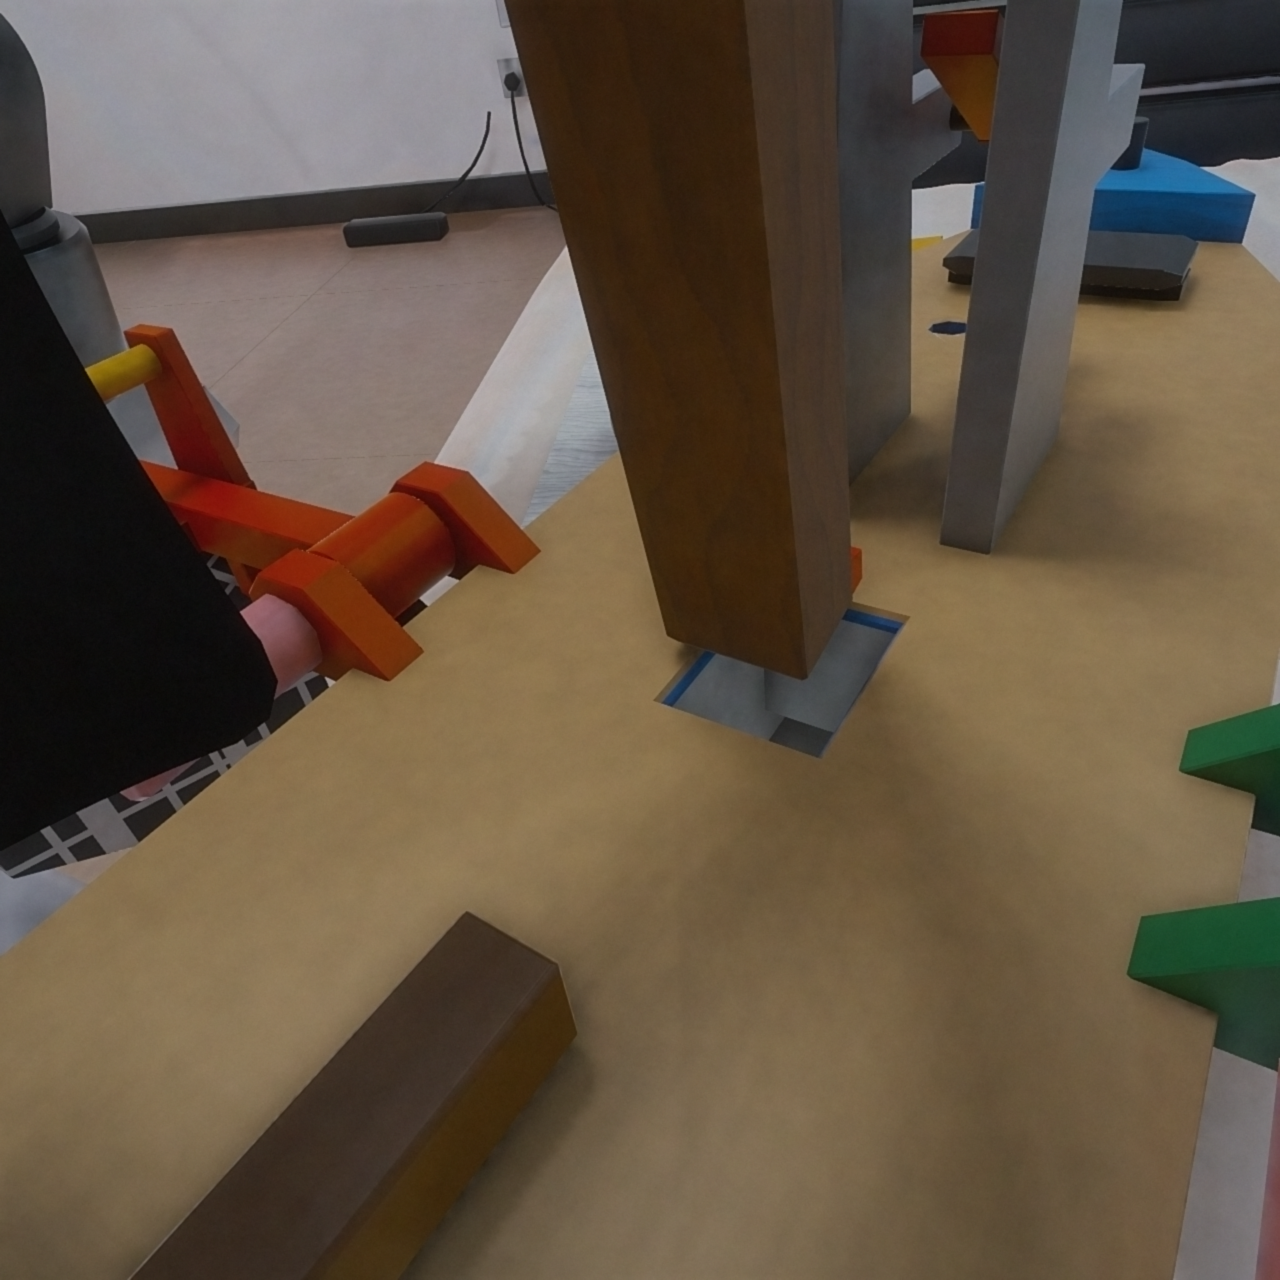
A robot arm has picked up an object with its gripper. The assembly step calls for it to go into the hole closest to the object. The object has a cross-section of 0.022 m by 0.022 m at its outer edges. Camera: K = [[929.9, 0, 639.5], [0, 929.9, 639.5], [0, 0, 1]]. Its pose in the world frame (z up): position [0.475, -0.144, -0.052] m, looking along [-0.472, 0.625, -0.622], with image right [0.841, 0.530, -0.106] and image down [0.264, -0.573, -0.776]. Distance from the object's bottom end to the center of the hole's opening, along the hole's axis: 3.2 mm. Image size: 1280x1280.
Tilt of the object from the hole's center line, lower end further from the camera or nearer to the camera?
Further

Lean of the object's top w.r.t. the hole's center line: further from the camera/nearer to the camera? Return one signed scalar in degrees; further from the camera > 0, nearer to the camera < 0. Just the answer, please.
-10

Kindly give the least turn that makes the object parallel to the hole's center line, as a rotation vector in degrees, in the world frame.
[-10, -1, 0]
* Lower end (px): (769, 611)
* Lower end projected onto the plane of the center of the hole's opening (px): (769, 628)
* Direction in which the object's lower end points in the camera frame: [0.19, 0.66, 0.73]

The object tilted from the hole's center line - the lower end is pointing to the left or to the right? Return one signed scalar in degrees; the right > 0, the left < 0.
4

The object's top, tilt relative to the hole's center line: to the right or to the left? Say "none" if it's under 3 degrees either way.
Left
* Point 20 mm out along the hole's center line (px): (784, 538)
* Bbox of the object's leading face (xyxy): [669, 546, 868, 687]
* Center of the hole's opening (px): (785, 657)

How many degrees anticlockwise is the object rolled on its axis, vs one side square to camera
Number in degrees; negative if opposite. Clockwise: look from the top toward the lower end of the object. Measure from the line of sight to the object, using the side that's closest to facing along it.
-31

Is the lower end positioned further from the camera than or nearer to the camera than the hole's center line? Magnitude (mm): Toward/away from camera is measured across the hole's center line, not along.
Further, 7 mm

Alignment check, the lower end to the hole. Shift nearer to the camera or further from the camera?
Nearer
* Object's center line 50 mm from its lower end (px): (727, 293)
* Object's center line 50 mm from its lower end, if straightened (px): (760, 258)
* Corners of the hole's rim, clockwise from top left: (758, 578), (908, 617), (820, 757), (655, 700)
